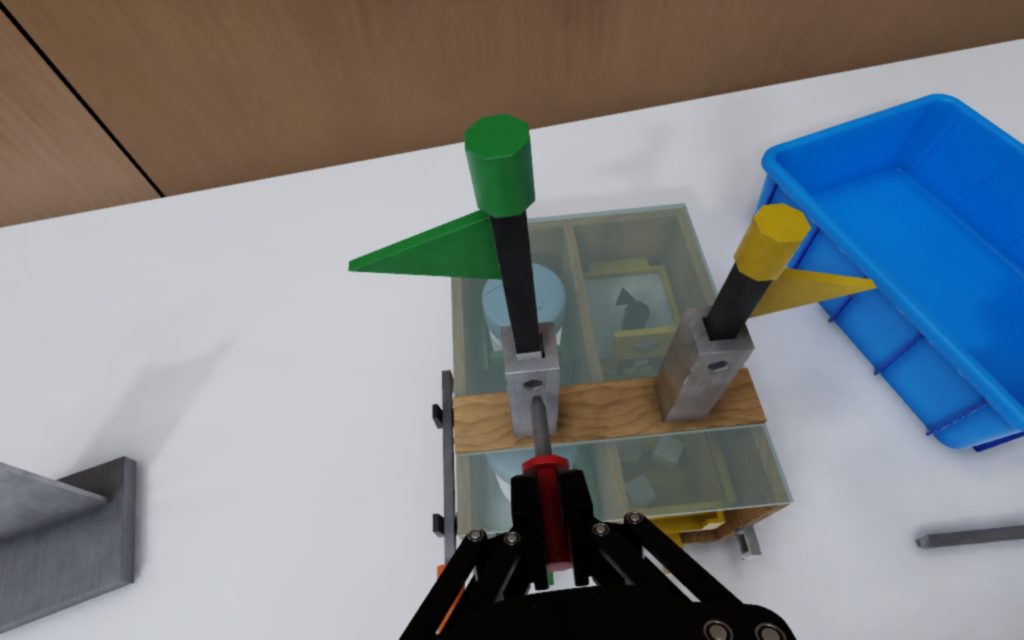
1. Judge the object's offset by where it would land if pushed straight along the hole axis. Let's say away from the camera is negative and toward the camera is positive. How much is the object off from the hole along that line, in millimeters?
-4.1 mm
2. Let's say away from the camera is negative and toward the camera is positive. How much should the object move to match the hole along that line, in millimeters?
+4.1 mm
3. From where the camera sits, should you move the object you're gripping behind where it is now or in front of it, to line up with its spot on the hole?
In front
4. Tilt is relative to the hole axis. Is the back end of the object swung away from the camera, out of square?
No
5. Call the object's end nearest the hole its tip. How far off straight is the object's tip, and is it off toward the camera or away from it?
6.7°, away from the camera
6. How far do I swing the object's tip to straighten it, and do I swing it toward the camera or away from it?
6.7°, toward the camera
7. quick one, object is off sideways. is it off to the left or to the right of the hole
to the right
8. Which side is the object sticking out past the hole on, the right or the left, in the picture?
right
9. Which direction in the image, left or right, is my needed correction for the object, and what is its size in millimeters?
Left, 0.7 mm
